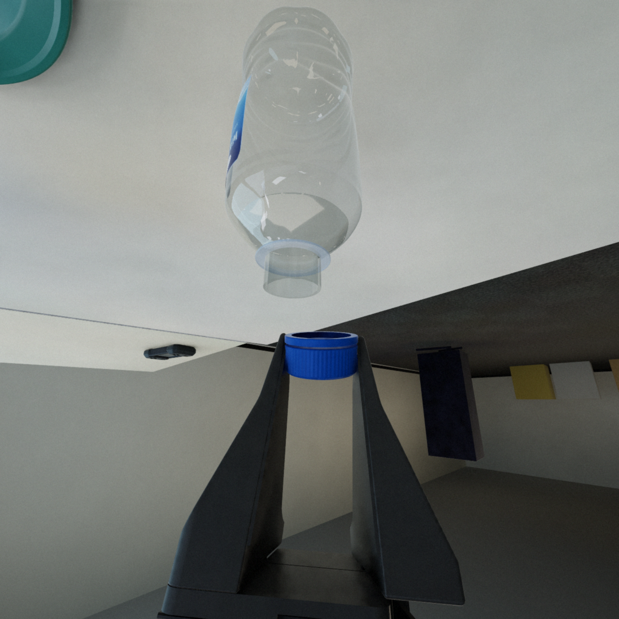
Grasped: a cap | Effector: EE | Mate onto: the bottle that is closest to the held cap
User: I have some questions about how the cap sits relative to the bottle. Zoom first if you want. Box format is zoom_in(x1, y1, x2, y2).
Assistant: zoom_in(240, 240, 410, 410)
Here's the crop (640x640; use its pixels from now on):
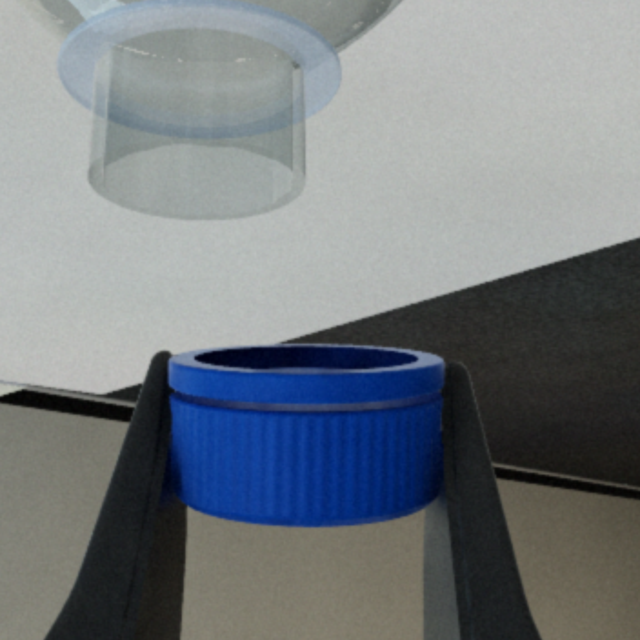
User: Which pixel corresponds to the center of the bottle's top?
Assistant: (197, 182)
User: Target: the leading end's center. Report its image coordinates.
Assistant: (305, 357)
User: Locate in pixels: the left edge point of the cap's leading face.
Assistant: (168, 357)
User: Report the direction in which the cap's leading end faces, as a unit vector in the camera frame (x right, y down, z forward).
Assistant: [0.00, -1.00, -0.02]
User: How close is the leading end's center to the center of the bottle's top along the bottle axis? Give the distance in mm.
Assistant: 18.0 mm
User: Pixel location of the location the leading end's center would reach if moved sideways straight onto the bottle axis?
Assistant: (192, 342)
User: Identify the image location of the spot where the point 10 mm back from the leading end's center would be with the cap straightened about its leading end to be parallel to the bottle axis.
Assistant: (306, 448)
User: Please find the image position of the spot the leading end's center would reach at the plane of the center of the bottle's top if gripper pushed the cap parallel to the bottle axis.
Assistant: (304, 204)
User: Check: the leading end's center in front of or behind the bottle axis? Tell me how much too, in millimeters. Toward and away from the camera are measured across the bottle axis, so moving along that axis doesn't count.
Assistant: Behind, 6.3 mm
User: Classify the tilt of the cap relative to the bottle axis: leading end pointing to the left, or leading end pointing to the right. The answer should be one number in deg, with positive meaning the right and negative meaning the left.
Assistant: -1
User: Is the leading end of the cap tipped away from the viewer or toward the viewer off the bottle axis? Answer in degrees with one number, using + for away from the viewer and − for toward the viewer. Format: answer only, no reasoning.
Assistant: -19
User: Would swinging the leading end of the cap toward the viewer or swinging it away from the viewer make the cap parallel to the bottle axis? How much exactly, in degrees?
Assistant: Away, 19°
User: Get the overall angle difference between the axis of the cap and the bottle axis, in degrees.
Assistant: 19°
